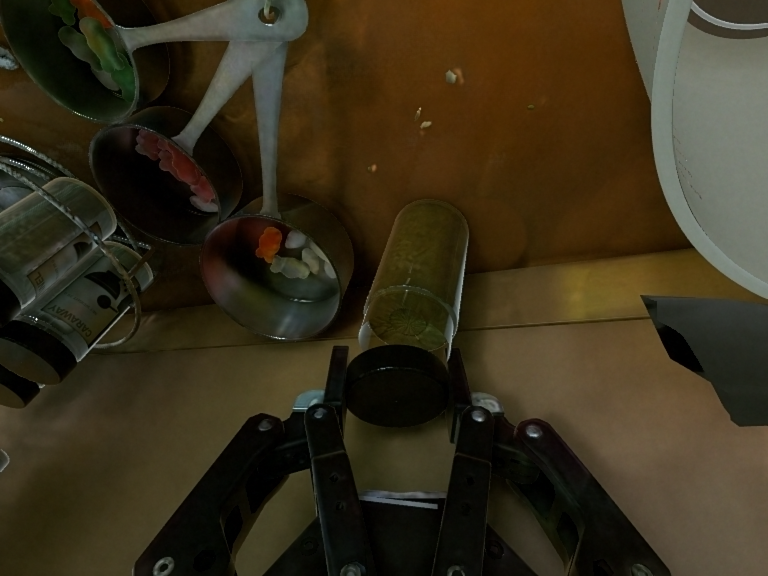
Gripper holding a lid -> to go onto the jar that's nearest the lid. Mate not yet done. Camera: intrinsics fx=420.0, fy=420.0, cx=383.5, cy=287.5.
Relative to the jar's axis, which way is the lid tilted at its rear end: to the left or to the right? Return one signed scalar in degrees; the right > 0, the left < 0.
12

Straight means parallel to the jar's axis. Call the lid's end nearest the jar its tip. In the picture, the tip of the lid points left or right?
left

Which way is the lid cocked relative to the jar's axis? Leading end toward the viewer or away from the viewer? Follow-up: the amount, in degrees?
Away, 2 degrees

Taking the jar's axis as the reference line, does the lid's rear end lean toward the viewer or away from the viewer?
Toward

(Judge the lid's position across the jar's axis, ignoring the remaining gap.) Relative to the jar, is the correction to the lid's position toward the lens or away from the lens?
Toward the lens
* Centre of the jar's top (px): (408, 324)
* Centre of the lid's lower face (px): (396, 376)
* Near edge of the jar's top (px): (415, 295)
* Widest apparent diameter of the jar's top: 82 px
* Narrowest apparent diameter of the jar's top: 55 px
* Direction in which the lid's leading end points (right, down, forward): [0.01, -0.67, 0.74]
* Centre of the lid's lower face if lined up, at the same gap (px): (400, 357)
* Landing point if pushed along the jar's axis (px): (404, 344)
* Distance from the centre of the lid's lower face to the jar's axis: 14 mm
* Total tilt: 12 degrees
